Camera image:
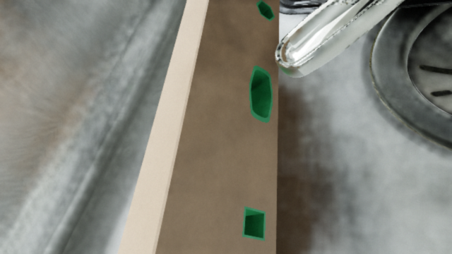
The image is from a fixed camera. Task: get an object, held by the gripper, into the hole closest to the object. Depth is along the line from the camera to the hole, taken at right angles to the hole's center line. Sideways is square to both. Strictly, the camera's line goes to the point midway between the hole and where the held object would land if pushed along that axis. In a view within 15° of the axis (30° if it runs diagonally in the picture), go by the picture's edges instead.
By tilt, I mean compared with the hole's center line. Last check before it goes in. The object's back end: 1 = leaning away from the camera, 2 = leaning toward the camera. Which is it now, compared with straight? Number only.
1

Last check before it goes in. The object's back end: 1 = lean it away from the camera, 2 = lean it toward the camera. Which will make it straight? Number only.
2

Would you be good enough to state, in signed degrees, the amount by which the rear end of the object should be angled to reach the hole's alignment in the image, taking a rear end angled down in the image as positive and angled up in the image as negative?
+2°

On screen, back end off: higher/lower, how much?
Higher, 2°

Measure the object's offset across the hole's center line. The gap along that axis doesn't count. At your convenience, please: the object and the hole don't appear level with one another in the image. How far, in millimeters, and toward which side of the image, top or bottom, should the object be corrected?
Toward the bottom, 4.4 mm

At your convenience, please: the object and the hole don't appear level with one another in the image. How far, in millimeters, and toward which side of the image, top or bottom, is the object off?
Toward the top, 4.4 mm
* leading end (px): (279, 66)
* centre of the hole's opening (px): (261, 93)
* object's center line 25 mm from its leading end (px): (343, 18)
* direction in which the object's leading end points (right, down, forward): [-0.70, 0.49, 0.53]
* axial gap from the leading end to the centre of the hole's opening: 13.0 mm
